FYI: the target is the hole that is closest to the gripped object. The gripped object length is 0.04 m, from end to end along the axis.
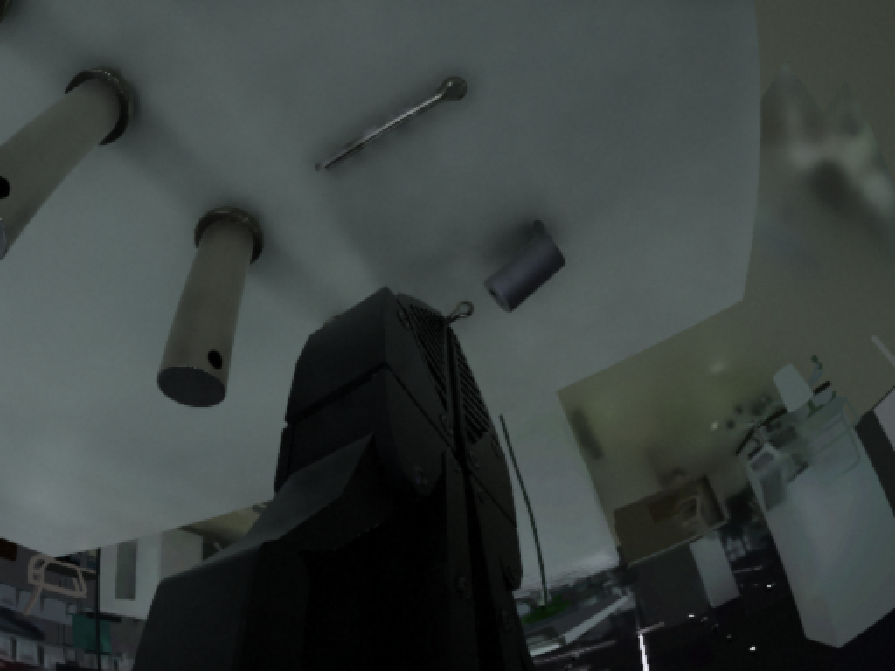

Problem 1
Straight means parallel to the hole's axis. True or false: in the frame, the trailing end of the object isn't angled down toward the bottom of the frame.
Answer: True

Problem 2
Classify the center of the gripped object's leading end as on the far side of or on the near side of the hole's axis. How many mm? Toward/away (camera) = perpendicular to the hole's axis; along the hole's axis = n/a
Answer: Can't tell exactly from this view: somewhere between 3 mm to the near side and 10 mm to the far side. A closer look or another angle would help.

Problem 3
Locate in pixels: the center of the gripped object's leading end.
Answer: (472, 303)

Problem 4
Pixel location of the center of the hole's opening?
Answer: (496, 297)

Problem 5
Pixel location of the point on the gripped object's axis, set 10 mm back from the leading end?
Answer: (449, 319)

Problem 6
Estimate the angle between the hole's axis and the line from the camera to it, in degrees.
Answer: 78

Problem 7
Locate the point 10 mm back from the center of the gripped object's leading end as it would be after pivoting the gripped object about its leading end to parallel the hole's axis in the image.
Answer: (451, 321)

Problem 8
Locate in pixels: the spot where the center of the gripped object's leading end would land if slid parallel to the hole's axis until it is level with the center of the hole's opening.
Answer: (489, 288)
